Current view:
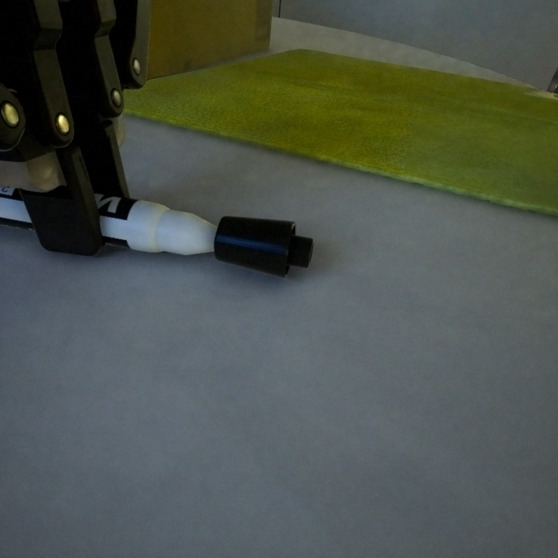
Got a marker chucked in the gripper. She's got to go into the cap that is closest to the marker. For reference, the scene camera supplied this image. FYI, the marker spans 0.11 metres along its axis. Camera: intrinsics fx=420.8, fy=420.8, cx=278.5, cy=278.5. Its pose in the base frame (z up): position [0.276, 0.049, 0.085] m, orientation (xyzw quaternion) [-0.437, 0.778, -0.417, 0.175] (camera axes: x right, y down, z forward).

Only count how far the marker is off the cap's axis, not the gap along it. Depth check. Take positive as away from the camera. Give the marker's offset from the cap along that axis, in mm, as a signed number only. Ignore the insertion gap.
+2.4

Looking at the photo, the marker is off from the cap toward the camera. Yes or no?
No

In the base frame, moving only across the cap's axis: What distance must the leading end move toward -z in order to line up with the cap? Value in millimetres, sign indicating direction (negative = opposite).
-1.8

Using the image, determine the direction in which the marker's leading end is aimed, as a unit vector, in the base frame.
[-0.70, -0.71, 0.00]

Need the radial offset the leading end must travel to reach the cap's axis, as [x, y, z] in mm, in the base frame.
[-1.2, 1.2, 1.8]
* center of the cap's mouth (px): [222, 238]
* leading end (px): [217, 239]
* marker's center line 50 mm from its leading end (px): [80, 214]
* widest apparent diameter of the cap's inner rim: 44 px
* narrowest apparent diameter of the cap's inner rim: 11 px
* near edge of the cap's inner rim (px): [216, 237]
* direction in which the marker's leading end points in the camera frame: [0.98, 0.19, -0.09]
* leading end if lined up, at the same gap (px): [215, 237]
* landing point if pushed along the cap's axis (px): [223, 240]
